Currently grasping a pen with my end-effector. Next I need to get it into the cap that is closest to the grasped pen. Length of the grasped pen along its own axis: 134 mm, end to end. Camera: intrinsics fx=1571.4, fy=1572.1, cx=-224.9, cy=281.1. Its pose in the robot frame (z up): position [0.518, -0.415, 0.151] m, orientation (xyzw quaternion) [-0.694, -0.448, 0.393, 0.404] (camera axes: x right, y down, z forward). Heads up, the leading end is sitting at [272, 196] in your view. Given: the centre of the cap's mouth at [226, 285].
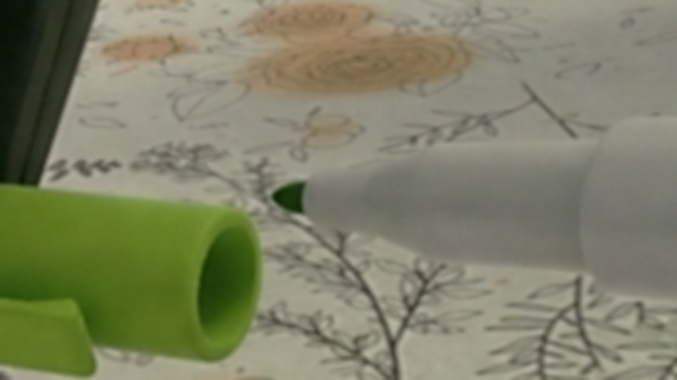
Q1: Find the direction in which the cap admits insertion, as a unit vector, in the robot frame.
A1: [-0.85, -0.53, 0.00]

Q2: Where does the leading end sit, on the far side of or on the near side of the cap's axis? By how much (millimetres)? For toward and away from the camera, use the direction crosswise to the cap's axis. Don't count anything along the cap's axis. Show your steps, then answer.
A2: Leading end at [272, 196], cap at [226, 285]
Gap along the axis ≈ 2.9 mm
Pushed straight in, it lands at [232, 193]
Its miss has a component of 4.8 px to the near side
Scale that way ≈ 6.43 px/mm
Offset = 4.8 / 6.43 = 0.7 mm
Final answer: Near side, 0.7 mm

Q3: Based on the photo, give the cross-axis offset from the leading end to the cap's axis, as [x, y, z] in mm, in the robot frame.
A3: [1.1, -1.7, -6.2]

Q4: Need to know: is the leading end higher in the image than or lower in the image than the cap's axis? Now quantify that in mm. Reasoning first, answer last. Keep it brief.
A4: Leading end at [272, 196], cap at [226, 285]
Gap along the axis ≈ 2.9 mm
Pushed straight in, it lands at [232, 193]
Its miss has a component of 92.7 px toward the top of the picture
Scale that way ≈ 14.33 px/mm
Offset = 92.7 / 14.33 = 6.5 mm
Final answer: Higher, 6.5 mm

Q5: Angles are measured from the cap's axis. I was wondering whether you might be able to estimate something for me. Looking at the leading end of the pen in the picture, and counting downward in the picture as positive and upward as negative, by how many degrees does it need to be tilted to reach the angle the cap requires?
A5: -2°

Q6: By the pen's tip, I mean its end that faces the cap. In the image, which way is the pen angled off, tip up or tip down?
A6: Tip down

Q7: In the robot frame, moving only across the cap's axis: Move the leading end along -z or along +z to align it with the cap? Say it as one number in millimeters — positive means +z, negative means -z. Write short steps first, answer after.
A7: Move toward the bottom of the picture ≈ 6.5 mm, along [0.22, -0.36, -0.91]
Move to the far side ≈ 0.7 mm, along [-0.48, 0.77, -0.42]
z: 6.5 × -0.91 + 0.7 × -0.42 = -6.2 mm
Final answer: -6.2

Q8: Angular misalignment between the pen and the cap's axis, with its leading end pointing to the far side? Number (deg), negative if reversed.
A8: 12

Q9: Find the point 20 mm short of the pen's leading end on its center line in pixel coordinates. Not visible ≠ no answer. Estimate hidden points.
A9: [562, 206]

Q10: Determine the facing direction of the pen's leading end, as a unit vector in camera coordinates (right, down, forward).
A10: [-0.59, -0.07, 0.80]

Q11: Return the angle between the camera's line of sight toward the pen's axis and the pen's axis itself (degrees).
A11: 54 degrees

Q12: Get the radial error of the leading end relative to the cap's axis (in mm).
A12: 6.5 mm
